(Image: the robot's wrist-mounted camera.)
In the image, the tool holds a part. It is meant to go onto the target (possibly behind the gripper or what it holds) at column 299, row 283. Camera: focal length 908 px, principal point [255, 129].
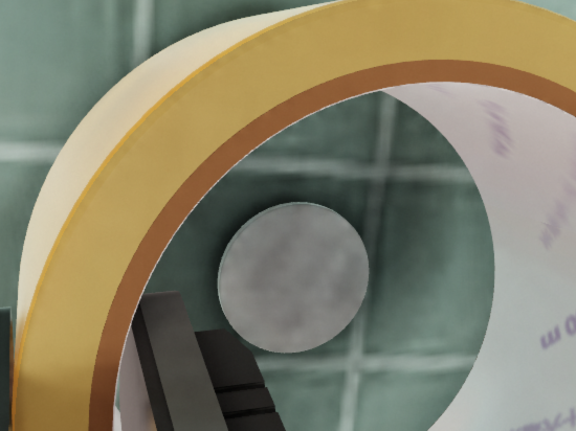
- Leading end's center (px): [300, 287]
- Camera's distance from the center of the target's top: 16.7 cm
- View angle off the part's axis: 22.0 degrees
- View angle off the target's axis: 27.2 degrees
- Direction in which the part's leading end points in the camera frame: [-0.24, -0.08, 0.97]
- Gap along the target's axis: 7.1 mm
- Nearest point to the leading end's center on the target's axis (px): [311, 297]
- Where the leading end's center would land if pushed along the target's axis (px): [288, 273]
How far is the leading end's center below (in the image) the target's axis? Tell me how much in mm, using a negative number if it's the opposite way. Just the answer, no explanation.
-2.2
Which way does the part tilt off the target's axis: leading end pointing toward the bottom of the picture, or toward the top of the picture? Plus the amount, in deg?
Down, 6.6 degrees
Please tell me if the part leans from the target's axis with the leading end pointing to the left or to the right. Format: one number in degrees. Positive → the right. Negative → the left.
+0.7
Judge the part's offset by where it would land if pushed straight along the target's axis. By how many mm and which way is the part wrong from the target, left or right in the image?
2.0 mm left
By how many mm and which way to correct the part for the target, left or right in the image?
2.0 mm right
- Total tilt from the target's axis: 6.6 degrees
